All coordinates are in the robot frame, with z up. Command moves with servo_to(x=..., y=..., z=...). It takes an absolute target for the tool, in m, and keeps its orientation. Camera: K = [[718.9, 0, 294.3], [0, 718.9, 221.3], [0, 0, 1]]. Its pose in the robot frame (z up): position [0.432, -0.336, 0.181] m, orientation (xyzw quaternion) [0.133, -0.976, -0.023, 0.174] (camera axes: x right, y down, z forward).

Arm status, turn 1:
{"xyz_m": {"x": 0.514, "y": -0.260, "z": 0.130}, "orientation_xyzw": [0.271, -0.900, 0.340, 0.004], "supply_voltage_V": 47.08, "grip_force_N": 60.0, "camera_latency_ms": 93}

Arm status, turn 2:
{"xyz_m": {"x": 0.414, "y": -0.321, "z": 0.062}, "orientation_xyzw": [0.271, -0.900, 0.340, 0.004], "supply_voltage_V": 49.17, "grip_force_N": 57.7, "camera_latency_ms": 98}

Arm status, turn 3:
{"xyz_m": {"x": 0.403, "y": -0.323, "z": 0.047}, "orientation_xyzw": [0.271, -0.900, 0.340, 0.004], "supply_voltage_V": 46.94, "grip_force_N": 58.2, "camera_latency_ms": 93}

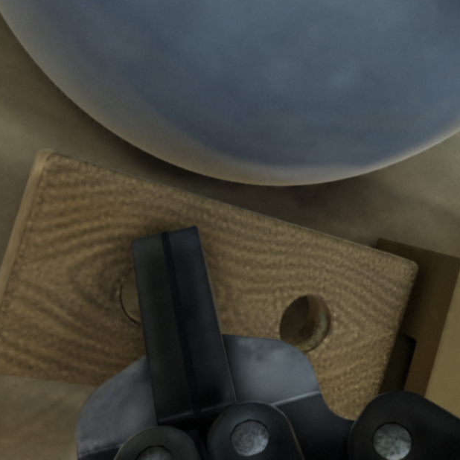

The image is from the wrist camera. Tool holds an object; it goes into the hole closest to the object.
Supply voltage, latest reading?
46.94 V

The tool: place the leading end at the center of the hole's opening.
servo_to(x=0.399, y=-0.305, z=0.050)

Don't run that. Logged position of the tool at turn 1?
{"x": 0.514, "y": -0.260, "z": 0.130}
